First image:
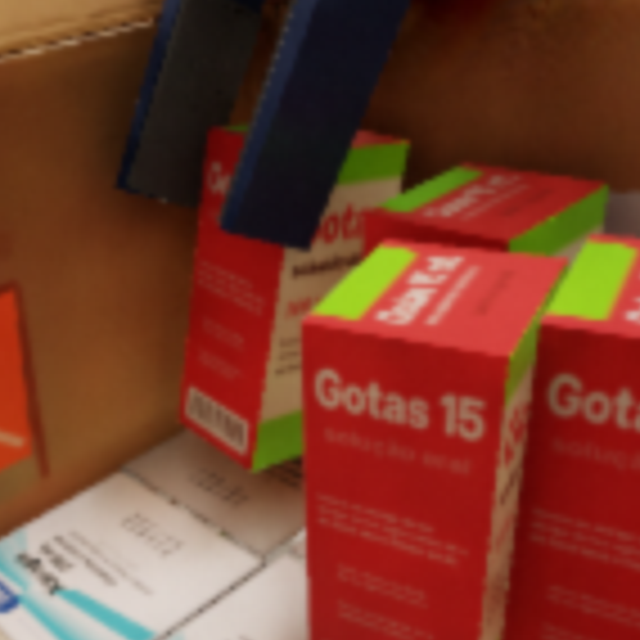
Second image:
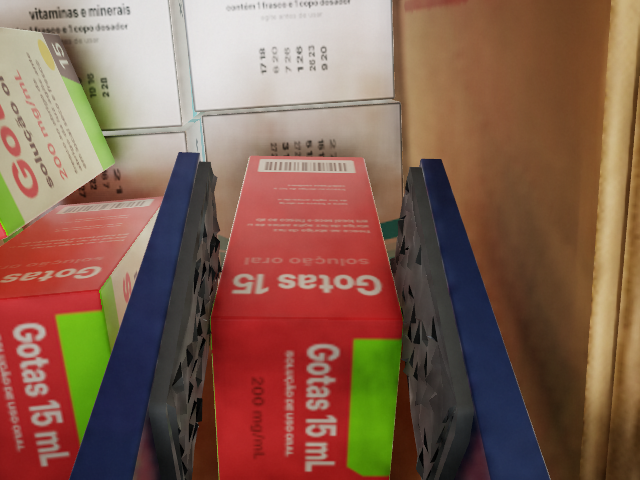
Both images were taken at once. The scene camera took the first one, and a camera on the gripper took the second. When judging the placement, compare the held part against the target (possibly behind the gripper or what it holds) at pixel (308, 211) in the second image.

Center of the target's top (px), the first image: [261, 459]
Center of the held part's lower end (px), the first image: [262, 429]
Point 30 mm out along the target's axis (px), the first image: [257, 375]
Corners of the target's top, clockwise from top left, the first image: [118, 466], [260, 385], [413, 452], [263, 558]
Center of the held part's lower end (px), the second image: [305, 218]
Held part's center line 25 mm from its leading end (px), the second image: [305, 256]
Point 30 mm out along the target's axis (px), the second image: [315, 234]
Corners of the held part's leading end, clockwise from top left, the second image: [249, 154], [364, 156], [357, 276], [252, 275]
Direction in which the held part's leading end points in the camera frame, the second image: [-0.02, -0.43, 0.90]
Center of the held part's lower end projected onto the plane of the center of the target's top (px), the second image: [303, 210]
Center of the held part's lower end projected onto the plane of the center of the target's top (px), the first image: [264, 462]
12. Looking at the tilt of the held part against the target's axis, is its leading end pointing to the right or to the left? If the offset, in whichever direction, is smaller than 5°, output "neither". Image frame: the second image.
neither
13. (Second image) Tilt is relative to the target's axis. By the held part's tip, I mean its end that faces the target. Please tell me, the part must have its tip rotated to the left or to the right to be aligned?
To the left.
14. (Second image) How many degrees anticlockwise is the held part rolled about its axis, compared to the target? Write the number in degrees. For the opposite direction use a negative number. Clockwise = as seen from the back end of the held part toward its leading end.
-4
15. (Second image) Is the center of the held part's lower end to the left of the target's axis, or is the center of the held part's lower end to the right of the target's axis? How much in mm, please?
1.5 mm left
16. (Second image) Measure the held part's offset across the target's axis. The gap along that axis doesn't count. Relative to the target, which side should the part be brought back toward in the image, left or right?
Right
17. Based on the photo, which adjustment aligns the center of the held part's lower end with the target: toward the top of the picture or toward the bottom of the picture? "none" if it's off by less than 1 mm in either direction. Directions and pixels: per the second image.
none
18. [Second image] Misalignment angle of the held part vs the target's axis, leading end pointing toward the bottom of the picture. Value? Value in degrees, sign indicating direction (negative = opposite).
-11
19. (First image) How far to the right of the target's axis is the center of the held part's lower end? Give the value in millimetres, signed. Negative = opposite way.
+0.7
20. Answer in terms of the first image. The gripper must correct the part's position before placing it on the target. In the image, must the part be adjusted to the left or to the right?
To the left
